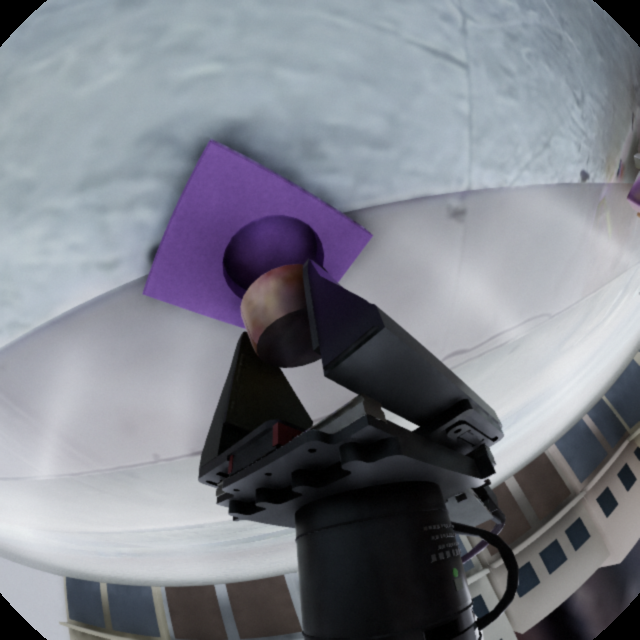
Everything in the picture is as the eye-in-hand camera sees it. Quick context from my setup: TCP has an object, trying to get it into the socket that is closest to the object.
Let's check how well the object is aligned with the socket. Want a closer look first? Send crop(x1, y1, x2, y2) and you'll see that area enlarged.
crop(130, 150, 390, 410)
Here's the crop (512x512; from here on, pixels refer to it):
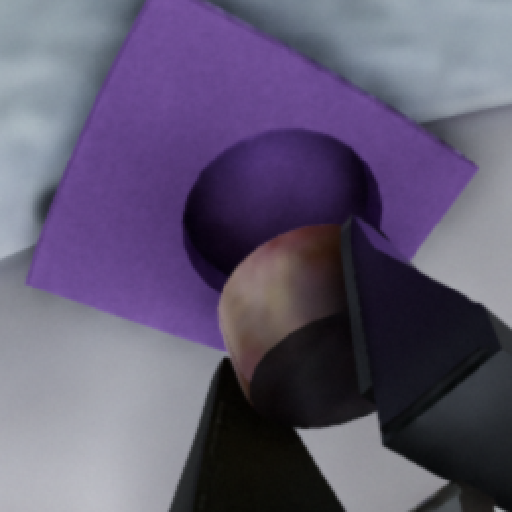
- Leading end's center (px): (311, 296)
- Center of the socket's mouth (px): (284, 225)
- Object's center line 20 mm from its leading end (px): (329, 347)
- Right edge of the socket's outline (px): (380, 191)
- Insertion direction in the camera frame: [-0.29, -0.61, 0.74]
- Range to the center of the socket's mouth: 16.4 cm
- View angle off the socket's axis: 29°
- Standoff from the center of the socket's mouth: 9.6 mm
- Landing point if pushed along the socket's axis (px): (304, 279)
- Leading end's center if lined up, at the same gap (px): (290, 241)
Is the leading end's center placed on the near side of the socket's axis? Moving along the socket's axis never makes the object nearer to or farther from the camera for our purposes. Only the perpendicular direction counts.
No
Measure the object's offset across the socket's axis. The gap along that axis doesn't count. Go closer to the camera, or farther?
Closer.
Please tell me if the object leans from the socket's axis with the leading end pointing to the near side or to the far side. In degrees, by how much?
Near side, 10°
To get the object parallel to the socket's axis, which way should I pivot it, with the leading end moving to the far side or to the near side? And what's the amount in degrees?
Far side, 10°
